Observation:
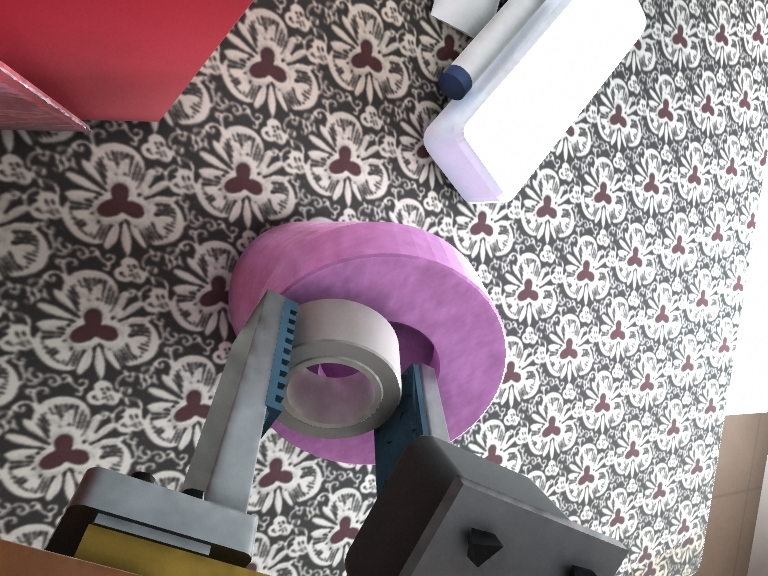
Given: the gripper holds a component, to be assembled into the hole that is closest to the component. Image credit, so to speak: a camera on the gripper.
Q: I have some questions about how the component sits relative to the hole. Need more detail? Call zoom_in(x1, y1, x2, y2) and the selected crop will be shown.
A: zoom_in(80, 130, 490, 540)
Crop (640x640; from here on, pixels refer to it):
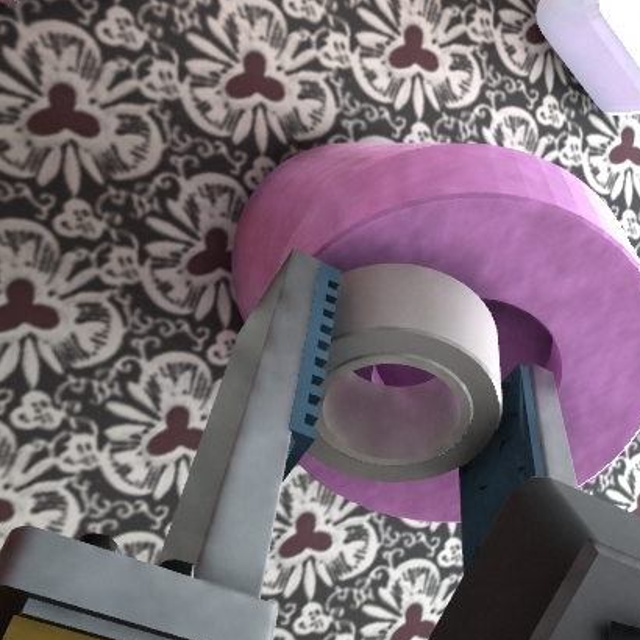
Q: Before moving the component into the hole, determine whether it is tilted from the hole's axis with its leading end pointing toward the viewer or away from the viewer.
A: toward
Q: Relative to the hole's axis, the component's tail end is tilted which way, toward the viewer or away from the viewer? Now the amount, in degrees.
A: 6° away
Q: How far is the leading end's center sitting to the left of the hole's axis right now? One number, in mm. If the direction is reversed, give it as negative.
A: 13.7
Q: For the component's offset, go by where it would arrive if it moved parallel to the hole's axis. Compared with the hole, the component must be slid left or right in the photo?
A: Right
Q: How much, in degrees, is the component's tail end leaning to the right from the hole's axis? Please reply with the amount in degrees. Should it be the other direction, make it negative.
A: -4
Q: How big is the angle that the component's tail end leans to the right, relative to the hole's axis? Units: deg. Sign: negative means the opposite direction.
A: -4
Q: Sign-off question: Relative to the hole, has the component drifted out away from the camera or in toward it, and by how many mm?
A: In toward the camera, 14.0 mm
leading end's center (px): [397, 342]
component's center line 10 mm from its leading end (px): [394, 378]
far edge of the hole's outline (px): [472, 450]
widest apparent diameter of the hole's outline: 191 px
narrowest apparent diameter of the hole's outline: 151 px
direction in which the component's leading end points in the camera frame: [-0.02, -0.58, 0.81]
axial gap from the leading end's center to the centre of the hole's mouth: 4.2 mm
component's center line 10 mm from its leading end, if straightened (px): [398, 373]
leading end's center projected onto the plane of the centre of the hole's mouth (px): [396, 330]
